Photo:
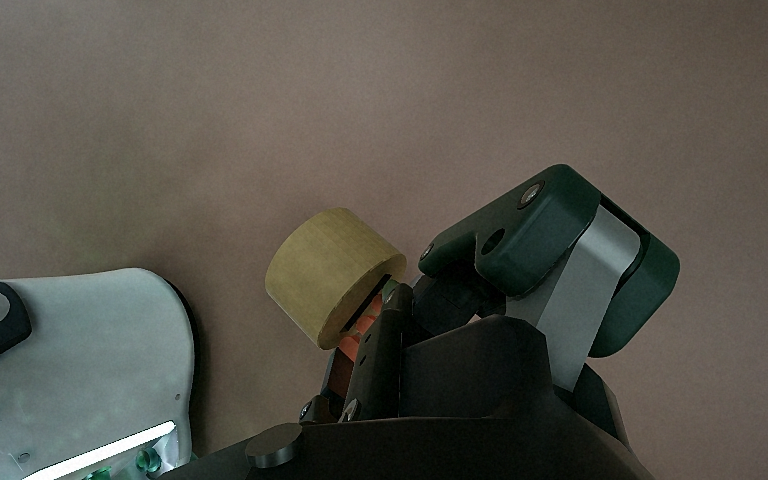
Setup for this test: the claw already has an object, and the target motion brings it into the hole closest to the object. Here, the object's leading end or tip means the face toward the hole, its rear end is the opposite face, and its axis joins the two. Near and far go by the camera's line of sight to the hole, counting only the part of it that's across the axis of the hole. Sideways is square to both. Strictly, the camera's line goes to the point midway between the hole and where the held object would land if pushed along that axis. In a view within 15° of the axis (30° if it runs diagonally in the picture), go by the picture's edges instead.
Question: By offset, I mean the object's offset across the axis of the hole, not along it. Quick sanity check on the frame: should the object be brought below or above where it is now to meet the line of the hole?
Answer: Above
